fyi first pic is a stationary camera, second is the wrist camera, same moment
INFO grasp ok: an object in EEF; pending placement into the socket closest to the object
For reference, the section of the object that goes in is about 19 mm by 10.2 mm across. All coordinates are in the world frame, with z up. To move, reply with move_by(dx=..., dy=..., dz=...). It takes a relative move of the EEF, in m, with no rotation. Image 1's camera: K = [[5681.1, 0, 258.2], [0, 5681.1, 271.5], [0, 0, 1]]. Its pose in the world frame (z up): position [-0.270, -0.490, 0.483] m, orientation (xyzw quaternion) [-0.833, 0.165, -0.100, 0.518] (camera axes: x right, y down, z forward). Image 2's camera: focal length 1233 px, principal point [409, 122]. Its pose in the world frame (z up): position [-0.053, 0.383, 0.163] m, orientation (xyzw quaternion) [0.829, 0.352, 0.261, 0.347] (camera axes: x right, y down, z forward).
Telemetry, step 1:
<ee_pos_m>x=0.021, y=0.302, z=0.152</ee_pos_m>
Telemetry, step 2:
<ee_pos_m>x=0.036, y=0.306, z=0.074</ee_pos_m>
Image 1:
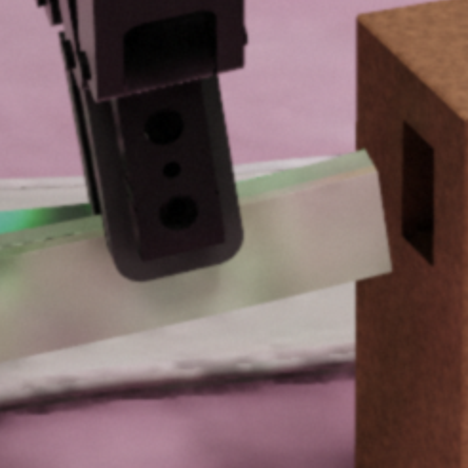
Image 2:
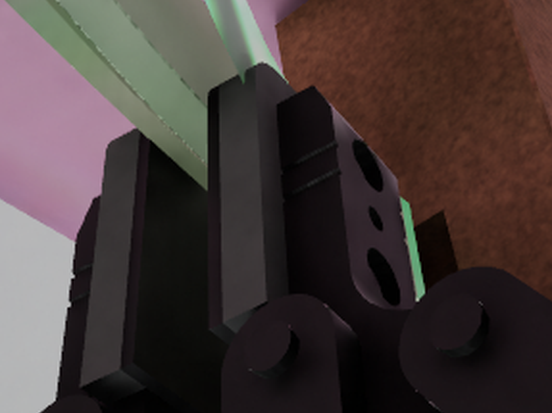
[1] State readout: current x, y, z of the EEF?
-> x=0.036, y=0.306, z=0.074
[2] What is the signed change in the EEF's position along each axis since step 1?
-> x=0.015, y=0.004, z=-0.078
